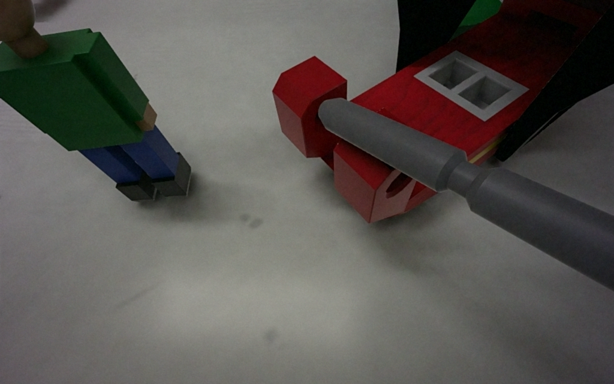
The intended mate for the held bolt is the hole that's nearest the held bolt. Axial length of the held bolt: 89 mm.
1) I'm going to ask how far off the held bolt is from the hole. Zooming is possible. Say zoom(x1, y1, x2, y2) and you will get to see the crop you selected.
zoom(240, 40, 440, 240)
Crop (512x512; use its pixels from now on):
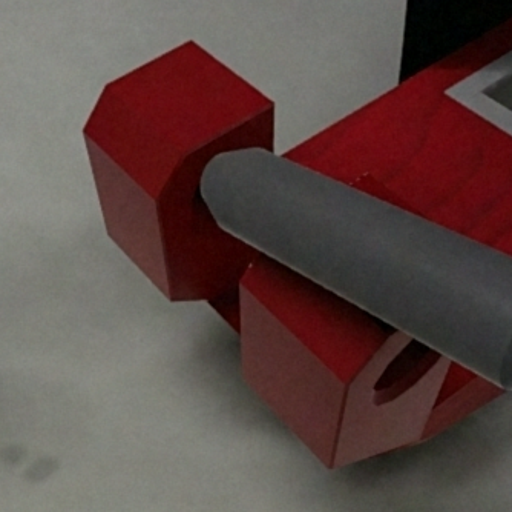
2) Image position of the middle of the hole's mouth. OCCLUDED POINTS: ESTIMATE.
(225, 195)
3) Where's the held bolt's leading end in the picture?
(219, 178)
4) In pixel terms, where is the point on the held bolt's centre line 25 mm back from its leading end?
(428, 282)
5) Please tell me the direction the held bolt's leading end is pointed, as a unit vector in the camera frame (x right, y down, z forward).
[-0.58, -0.49, 0.65]
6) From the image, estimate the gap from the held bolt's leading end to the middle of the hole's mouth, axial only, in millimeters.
6 mm
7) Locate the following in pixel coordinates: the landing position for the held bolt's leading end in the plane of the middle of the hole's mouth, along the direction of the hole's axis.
(184, 146)
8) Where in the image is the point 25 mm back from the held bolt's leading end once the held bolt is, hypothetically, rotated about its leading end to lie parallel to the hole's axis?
(408, 346)
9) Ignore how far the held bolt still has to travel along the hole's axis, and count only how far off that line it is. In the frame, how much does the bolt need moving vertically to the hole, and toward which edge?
1 mm, toward the bottom edge
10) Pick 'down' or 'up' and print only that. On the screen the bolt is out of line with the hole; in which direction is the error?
up
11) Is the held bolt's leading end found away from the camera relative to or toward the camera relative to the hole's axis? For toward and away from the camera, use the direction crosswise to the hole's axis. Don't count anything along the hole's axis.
Toward
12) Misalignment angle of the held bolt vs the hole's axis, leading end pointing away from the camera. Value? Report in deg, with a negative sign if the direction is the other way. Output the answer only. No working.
11
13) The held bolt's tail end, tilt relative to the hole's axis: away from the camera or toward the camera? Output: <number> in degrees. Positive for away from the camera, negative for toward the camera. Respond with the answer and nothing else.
-11
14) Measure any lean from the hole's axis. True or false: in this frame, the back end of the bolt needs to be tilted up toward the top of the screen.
False
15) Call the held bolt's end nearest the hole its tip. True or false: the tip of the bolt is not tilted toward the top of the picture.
True
